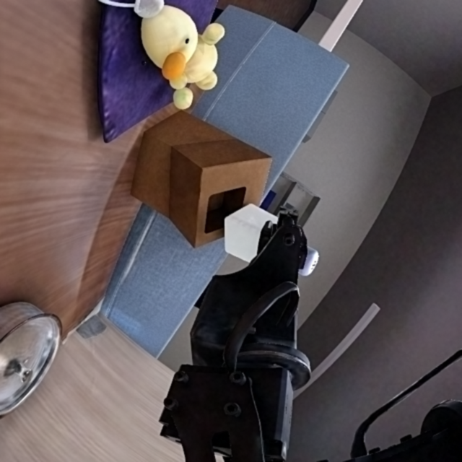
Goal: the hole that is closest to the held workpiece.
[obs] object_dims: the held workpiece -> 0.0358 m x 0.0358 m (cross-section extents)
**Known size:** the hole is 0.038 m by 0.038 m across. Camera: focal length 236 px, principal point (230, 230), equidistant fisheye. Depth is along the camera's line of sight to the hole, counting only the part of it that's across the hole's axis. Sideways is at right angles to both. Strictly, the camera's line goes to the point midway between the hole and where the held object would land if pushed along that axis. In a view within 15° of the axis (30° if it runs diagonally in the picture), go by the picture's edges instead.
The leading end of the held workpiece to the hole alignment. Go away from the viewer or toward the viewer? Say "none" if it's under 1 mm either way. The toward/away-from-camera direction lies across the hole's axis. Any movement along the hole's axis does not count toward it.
toward
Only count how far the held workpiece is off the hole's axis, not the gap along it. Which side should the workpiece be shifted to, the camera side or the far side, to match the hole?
The camera side, 20.4 mm.
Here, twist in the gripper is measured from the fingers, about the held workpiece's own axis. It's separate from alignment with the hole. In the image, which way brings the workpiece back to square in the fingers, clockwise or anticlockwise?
clockwise
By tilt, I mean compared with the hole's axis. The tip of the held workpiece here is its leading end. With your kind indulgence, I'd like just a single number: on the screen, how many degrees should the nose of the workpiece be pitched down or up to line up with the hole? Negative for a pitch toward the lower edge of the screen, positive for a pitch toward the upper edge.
+13°
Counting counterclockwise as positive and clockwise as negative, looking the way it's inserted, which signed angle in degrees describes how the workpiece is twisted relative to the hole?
4°
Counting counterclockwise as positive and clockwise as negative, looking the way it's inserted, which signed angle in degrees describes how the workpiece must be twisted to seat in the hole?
-4°
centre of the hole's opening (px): (225, 210)
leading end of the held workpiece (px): (237, 226)
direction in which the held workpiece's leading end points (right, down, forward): [-0.74, -0.38, 0.56]
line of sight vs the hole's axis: 53°
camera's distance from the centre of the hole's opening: 19.4 cm
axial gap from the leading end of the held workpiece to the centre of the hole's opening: 6.2 mm
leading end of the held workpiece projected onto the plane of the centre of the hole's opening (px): (232, 222)
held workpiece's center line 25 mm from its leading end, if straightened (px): (256, 243)
